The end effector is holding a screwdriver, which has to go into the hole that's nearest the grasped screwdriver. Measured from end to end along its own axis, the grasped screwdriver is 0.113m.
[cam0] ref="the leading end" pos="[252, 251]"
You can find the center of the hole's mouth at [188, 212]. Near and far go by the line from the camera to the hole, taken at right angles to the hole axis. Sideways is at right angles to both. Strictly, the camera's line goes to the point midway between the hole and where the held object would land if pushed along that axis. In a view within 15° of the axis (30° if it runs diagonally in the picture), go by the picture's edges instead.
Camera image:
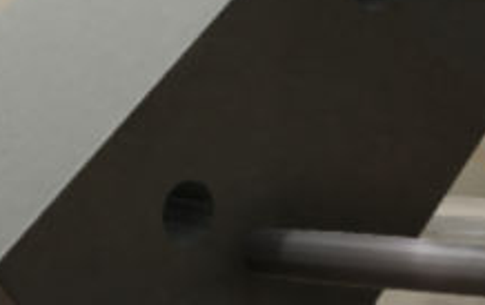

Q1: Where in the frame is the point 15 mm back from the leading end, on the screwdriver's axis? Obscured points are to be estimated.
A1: [361, 260]
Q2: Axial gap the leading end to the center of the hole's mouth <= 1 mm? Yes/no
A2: Yes
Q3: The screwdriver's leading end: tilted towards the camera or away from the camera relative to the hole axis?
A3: Towards
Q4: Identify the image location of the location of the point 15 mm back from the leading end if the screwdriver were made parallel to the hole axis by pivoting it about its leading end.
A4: [354, 276]
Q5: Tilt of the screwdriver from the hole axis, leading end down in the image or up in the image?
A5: Down
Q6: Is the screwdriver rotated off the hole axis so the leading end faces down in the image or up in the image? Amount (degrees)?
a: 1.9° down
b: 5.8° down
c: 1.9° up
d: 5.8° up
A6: b
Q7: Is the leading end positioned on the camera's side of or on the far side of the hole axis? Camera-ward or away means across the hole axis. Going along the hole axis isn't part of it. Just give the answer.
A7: Far side
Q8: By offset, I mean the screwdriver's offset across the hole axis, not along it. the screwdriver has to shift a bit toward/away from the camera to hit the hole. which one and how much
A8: toward, 8.7 mm
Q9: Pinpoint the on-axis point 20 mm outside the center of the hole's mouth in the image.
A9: [324, 241]
